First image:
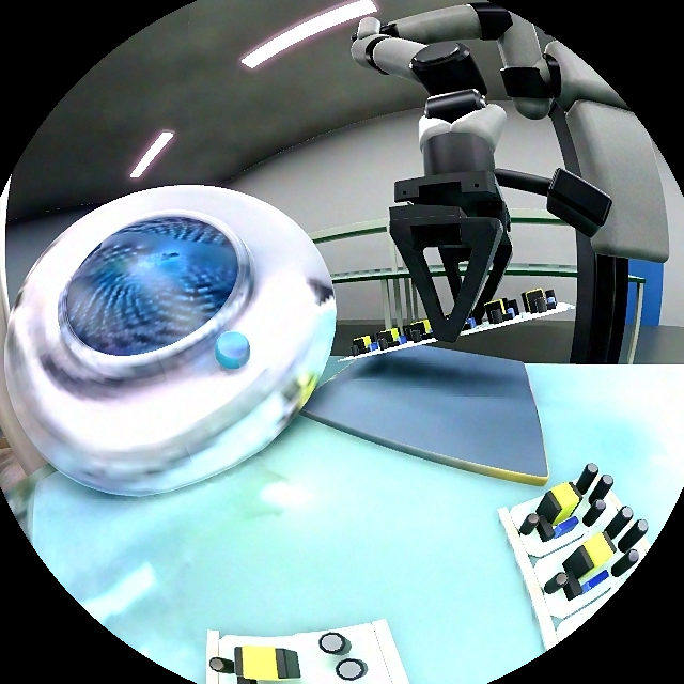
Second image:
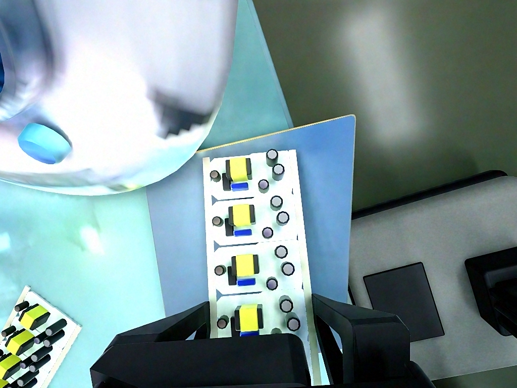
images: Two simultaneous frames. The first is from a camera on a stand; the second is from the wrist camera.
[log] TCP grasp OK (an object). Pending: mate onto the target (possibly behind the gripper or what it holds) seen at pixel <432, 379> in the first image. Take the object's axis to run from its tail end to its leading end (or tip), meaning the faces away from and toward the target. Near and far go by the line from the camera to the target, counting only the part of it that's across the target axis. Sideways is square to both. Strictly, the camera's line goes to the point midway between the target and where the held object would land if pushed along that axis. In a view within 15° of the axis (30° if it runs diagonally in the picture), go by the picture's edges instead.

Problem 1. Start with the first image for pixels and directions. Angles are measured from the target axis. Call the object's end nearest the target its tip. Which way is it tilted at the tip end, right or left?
right
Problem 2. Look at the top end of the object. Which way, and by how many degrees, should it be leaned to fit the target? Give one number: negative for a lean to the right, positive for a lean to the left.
-13.2°
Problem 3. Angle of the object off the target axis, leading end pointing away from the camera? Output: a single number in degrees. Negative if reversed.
-13.9
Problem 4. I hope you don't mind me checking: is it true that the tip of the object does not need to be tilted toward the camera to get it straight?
Yes
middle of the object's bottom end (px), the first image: [450, 335]
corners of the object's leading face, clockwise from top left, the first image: [337, 362], [378, 349], [561, 304], [575, 309]
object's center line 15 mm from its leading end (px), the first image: [445, 316]
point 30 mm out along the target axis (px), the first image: [432, 344]
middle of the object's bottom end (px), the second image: [260, 295]
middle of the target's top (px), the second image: [255, 258]
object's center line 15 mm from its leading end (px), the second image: [259, 299]
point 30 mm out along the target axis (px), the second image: [247, 273]
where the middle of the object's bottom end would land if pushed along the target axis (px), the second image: [267, 273]
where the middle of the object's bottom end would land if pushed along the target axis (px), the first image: [449, 377]
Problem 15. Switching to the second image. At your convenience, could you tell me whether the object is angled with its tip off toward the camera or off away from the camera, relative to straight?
Away
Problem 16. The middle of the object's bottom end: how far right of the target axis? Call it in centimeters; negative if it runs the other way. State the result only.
1.3
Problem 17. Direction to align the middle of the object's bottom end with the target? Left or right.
left
